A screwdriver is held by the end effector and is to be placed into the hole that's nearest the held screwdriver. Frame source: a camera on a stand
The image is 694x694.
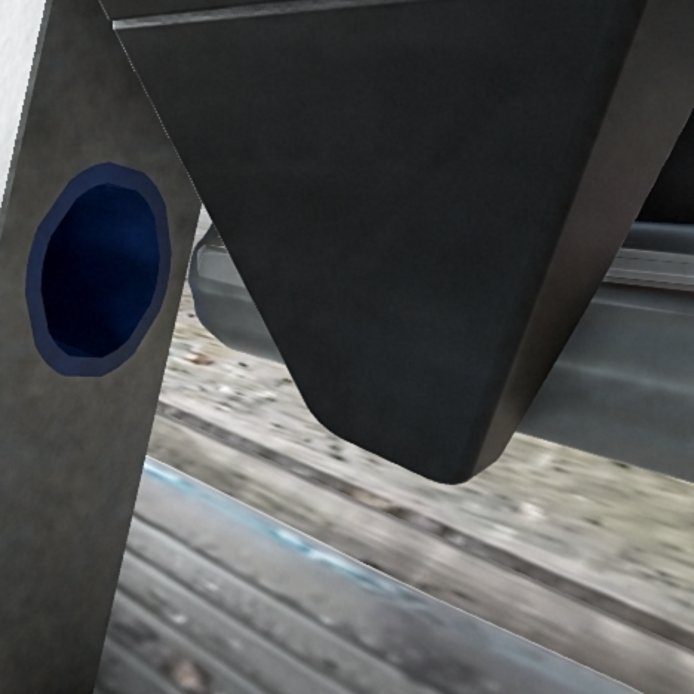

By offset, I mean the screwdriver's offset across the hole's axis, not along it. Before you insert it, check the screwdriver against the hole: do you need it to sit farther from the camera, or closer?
Closer
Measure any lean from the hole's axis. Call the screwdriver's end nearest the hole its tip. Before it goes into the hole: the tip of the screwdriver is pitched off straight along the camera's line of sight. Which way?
Away from the lens
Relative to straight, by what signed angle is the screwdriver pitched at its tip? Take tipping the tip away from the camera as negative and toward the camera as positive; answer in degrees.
-12°
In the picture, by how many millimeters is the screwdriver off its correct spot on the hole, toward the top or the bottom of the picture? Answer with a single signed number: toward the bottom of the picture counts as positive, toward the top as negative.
-3.5 mm
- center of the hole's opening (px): (104, 272)
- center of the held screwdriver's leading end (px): (225, 269)
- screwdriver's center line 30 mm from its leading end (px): (581, 342)
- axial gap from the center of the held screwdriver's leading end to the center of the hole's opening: 12.5 mm
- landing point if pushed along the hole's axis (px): (128, 246)
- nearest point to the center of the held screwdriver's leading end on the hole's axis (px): (200, 298)
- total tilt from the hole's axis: 12°
